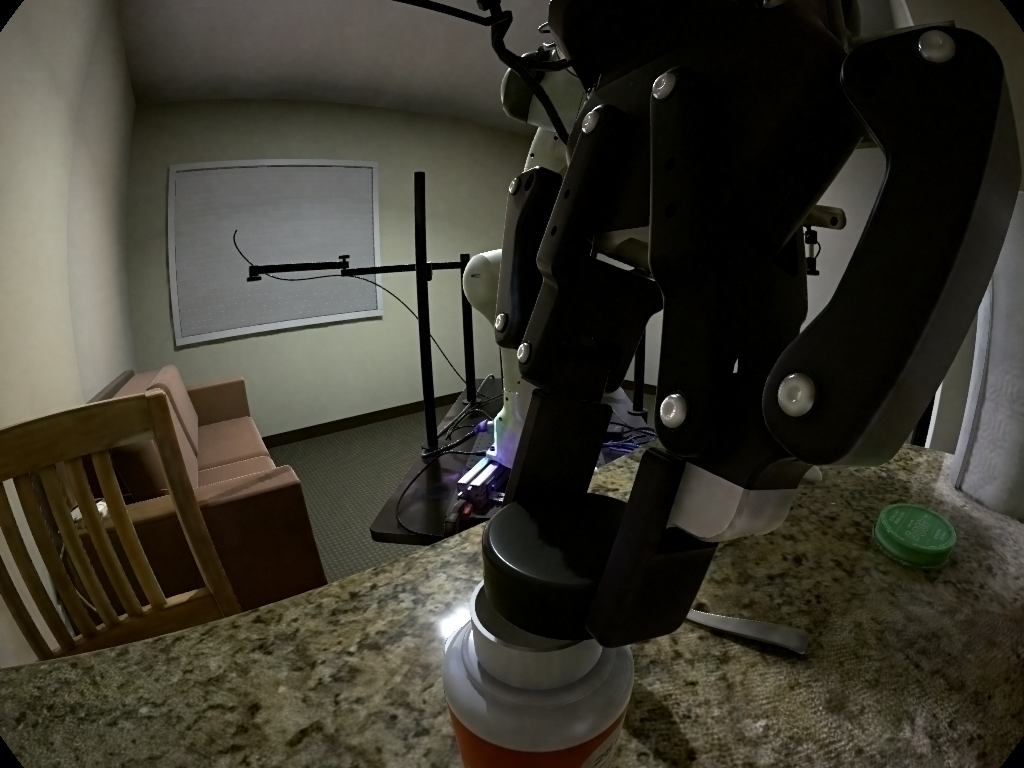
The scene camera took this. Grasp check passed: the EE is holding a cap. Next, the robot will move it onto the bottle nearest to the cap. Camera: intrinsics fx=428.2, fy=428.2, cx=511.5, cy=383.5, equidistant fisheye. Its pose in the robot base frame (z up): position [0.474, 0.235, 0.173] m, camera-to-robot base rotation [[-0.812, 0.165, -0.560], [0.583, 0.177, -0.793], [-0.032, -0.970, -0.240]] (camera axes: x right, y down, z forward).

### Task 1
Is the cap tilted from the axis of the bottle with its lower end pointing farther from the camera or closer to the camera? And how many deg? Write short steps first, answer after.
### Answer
If it were straight, the cap would be seen about 50° from end-on
It's seen about 50° from end-on
Its tail end leans 50 - 50 = 0°
So: 0 degrees
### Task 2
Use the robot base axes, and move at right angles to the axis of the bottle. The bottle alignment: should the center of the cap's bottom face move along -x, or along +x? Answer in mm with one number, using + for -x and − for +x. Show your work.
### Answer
Move right ≈ -7.2 mm, along [-0.75, 0.66, 0.00]
Move farther from the camera ≈ -4.5 mm, along [-0.66, -0.75, 0.00]
x: -7.2 × -0.75 + -4.5 × -0.66 = 8.4 mm
So: -8.4
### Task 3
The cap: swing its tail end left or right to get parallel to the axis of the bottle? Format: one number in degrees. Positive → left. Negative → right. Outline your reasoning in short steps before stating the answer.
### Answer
Lower end at (570, 580)
10 mm back along its center line: (572, 546)
If it were straight, that would be at (571, 546)
The difference has a component of 1.1 px right
At about 4.5 px/mm, that's 1.1 / 4.5 = 0.2 mm
Its tail end leans asin(0.2 / 10) = 1° that way, so its lower end points left
So: 1
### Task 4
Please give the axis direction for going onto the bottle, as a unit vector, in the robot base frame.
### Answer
[0.00, 0.00, -1.00]
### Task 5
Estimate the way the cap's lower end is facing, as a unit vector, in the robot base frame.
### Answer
[0.03, -0.01, -1.00]
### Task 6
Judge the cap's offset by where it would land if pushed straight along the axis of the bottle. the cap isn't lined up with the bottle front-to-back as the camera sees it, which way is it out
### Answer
back, away from the camera
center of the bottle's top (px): (538, 601)
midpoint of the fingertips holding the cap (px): (575, 576)
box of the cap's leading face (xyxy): [484, 534, 655, 642]
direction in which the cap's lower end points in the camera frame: [0.01, 0.97, 0.23]
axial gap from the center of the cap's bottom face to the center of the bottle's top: 2.9 mm
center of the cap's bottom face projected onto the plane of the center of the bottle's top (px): (569, 589)
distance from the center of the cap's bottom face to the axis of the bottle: 8.5 mm
